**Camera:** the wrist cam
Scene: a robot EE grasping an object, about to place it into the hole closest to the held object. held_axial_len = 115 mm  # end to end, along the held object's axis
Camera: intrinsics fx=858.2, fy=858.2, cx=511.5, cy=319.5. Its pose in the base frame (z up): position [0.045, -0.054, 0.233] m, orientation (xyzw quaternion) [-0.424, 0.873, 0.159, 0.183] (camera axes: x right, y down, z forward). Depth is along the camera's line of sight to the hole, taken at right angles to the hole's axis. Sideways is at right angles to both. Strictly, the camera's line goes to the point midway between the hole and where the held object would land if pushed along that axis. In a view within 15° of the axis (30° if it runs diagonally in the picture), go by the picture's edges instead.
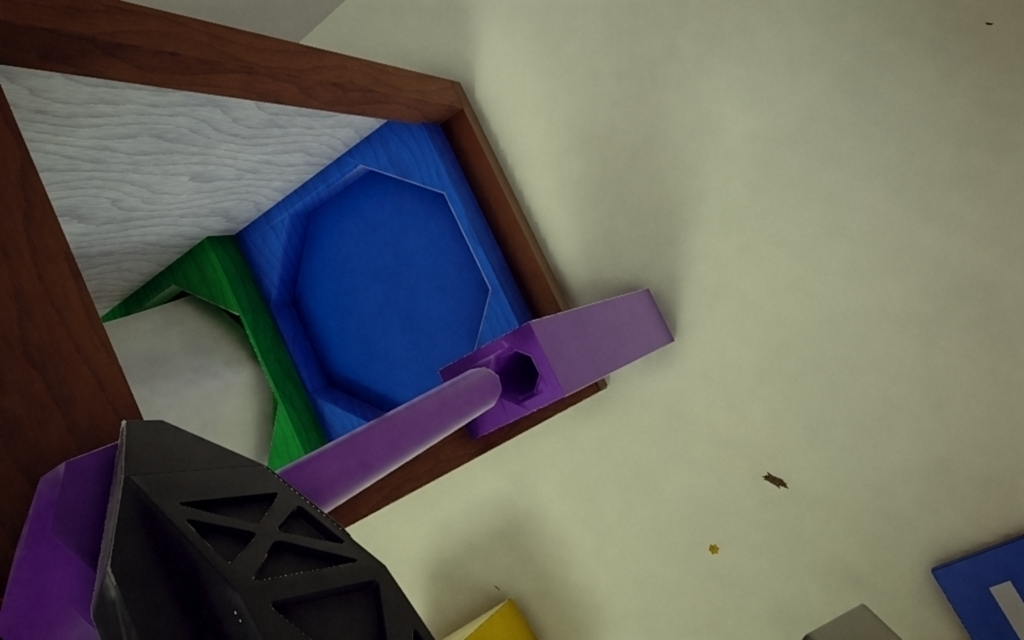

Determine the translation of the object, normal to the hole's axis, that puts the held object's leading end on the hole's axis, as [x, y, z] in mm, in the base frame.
[-0.2, 0.5, 0.0]

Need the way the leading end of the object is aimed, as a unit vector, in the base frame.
[0.08, 0.01, -1.00]

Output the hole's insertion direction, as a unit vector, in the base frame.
[0.00, 0.00, -1.00]

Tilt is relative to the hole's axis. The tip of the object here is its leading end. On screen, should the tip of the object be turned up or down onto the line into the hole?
down

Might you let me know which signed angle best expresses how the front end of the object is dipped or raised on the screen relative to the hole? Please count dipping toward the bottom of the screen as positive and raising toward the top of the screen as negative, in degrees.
-4°

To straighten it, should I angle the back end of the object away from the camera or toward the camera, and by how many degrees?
Away from the camera, 2 degrees

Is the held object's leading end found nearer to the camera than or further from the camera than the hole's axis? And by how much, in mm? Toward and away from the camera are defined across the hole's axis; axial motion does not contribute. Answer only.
nearer, 0.4 mm

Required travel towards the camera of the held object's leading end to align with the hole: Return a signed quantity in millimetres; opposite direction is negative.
-0.4
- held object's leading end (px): (487, 384)
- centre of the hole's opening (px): (514, 375)
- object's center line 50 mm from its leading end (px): (368, 453)
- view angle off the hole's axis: 29 degrees
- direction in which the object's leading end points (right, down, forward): [0.40, -0.18, 0.90]
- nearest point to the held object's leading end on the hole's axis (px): (486, 386)
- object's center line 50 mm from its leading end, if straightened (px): (353, 436)
